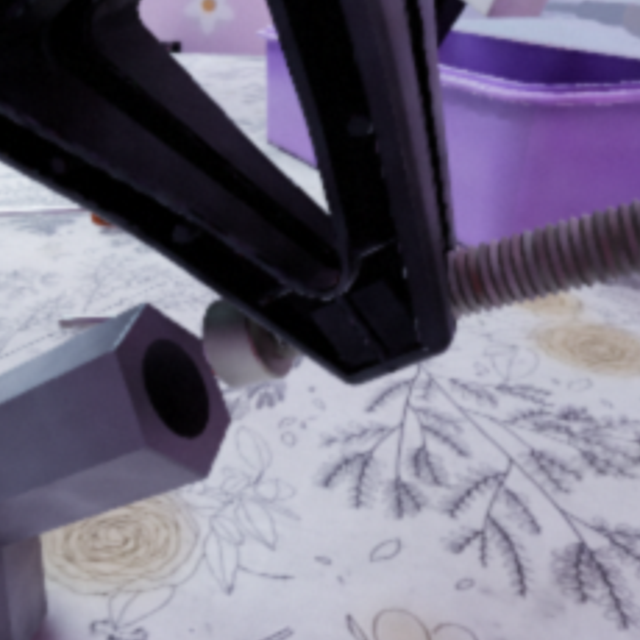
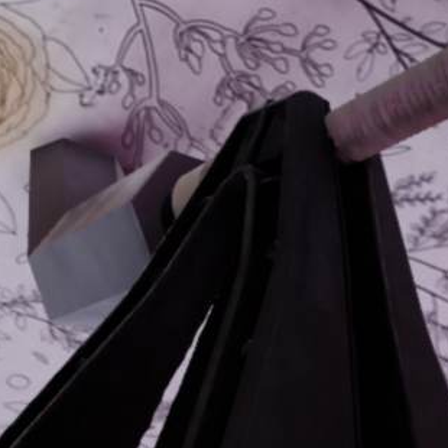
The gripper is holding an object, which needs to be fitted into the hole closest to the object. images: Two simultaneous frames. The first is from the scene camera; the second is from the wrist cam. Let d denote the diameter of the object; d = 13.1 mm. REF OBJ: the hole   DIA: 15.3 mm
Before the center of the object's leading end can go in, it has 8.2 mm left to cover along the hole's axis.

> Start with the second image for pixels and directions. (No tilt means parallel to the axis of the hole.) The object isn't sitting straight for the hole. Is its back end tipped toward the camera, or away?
Away

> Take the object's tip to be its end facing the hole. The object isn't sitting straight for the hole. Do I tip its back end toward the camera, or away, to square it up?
Toward

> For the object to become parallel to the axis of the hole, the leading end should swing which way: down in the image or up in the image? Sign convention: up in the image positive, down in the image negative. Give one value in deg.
1.4

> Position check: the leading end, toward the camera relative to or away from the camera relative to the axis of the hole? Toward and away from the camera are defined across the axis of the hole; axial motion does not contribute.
toward
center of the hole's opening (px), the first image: [177, 387]
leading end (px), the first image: [225, 344]
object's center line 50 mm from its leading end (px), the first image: [607, 245]
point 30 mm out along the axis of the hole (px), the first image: [362, 310]
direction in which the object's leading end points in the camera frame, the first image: [-0.79, 0.22, 0.58]
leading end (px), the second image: [201, 211]
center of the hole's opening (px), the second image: [198, 222]
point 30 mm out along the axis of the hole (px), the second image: [304, 173]
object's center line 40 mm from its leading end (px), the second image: [383, 116]
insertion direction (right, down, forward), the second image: [-0.51, 0.27, 0.82]
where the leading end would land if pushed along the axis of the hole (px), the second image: [176, 222]
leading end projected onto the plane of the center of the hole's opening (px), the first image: [181, 363]

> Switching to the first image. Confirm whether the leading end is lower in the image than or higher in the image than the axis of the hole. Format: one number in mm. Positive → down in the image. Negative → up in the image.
-3.0

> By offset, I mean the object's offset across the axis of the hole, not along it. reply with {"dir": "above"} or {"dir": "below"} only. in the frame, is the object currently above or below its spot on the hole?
{"dir": "above"}
